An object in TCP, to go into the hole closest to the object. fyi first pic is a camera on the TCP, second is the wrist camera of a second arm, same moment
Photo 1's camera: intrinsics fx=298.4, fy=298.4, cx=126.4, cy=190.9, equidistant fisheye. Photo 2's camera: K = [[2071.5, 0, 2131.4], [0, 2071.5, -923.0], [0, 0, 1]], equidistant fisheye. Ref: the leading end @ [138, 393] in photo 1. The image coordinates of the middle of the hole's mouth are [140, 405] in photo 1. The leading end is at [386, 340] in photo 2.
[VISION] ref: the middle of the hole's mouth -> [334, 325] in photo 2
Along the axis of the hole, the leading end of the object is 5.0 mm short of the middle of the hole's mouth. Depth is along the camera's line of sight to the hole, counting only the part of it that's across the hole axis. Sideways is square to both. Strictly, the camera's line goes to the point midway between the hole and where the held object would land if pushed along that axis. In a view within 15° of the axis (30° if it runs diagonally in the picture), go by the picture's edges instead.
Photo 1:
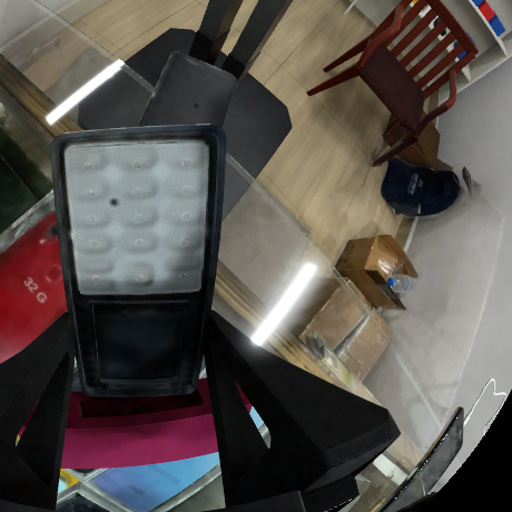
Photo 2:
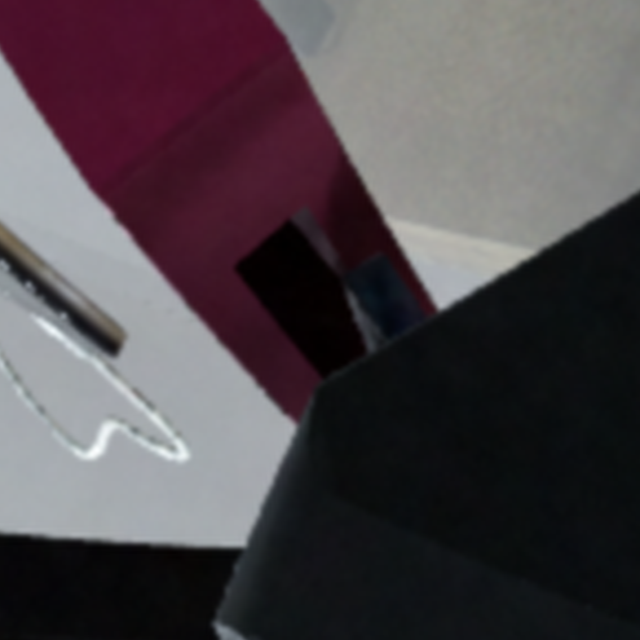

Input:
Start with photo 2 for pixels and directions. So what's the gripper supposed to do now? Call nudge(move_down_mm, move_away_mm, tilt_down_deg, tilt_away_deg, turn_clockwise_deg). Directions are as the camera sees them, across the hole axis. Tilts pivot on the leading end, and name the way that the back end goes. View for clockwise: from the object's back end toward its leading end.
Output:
nudge(3.7, 0.3, -7, 0, -6)
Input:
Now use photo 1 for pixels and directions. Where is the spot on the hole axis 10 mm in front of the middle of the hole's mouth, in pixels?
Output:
[140, 391]
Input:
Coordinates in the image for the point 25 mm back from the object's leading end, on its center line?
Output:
[138, 358]
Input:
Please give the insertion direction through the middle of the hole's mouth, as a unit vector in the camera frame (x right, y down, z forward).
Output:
[0.05, 0.99, 0.16]
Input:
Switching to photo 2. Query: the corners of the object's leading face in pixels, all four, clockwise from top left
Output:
[334, 267], [375, 243], [430, 399], [396, 421]
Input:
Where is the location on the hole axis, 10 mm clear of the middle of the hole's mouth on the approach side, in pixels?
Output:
[394, 397]
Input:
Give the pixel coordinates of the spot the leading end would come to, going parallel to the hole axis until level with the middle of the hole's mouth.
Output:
[355, 304]
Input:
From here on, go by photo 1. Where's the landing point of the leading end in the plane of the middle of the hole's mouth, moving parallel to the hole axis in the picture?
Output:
[139, 400]
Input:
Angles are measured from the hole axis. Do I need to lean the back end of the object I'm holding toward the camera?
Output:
No.
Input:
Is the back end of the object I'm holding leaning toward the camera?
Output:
Yes.
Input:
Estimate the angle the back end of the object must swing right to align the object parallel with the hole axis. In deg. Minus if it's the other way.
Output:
-1
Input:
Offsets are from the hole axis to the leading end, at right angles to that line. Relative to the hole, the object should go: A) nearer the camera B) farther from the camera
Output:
A
